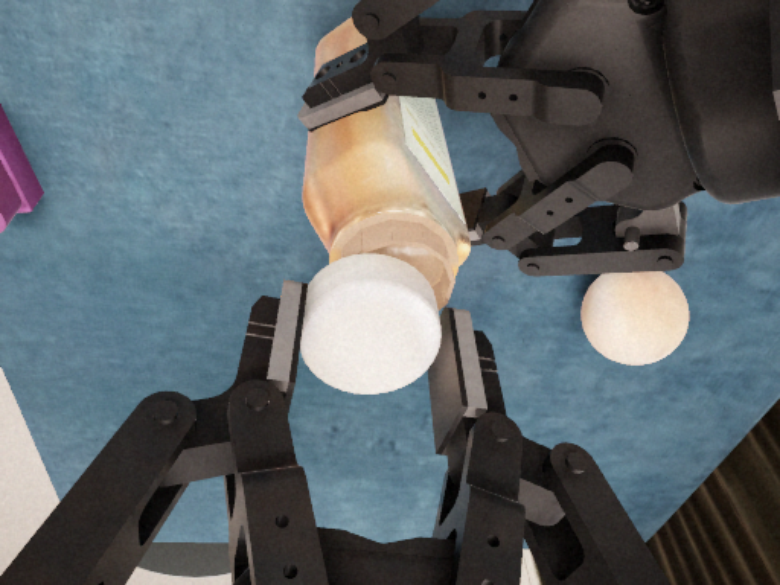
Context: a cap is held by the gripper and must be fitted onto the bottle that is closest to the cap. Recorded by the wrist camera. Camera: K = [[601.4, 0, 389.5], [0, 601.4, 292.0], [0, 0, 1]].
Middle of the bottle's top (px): [396, 287]
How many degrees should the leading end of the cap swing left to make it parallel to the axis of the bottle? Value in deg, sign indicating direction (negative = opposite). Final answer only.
-1
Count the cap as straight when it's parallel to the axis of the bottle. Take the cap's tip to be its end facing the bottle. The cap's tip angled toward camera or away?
away
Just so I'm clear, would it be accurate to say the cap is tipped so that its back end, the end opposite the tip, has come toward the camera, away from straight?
Yes
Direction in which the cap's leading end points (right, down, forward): [-0.07, -0.56, 0.82]
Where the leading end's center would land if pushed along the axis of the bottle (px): [368, 299]
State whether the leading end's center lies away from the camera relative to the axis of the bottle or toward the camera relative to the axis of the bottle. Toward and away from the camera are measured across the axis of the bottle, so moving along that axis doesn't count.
Away
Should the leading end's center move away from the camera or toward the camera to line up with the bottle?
Toward
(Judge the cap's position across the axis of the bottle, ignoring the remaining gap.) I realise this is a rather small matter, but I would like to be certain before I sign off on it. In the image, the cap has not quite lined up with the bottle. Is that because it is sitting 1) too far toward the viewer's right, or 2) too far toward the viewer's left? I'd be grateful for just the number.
2
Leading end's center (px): [368, 311]
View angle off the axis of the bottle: 42 degrees
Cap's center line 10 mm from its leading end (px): [370, 331]
